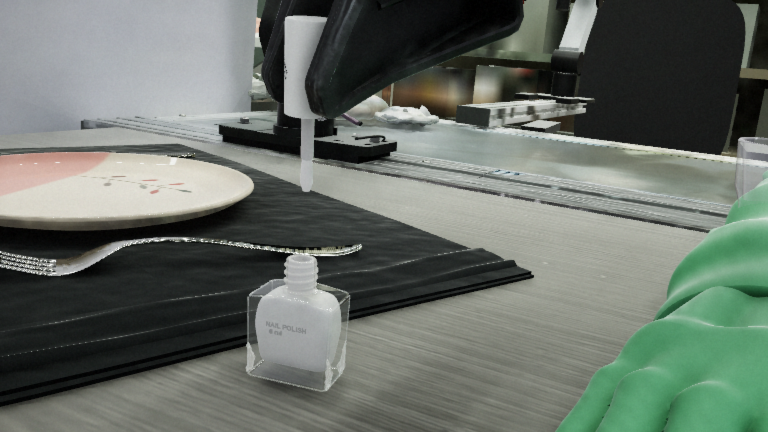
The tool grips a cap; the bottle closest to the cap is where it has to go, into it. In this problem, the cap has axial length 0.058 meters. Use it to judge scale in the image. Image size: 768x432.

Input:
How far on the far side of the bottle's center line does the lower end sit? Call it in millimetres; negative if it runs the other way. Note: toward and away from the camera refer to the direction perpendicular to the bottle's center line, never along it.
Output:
2.1
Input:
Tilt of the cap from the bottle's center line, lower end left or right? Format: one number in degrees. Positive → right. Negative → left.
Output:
1
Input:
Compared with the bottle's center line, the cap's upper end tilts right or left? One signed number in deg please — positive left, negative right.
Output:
1
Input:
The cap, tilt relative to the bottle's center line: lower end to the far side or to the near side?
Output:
Far side
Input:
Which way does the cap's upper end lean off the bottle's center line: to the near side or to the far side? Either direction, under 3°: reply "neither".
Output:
Near side
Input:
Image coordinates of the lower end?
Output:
(306, 190)
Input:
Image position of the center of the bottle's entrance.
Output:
(301, 258)
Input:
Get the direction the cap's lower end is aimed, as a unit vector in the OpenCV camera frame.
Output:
[-0.06, 0.93, 0.36]
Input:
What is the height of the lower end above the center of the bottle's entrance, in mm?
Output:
23.7
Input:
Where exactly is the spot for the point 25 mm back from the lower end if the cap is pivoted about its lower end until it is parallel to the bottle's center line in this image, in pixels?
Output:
(309, 118)
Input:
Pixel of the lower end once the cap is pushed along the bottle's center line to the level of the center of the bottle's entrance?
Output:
(302, 256)
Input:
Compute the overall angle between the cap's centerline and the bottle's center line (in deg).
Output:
8
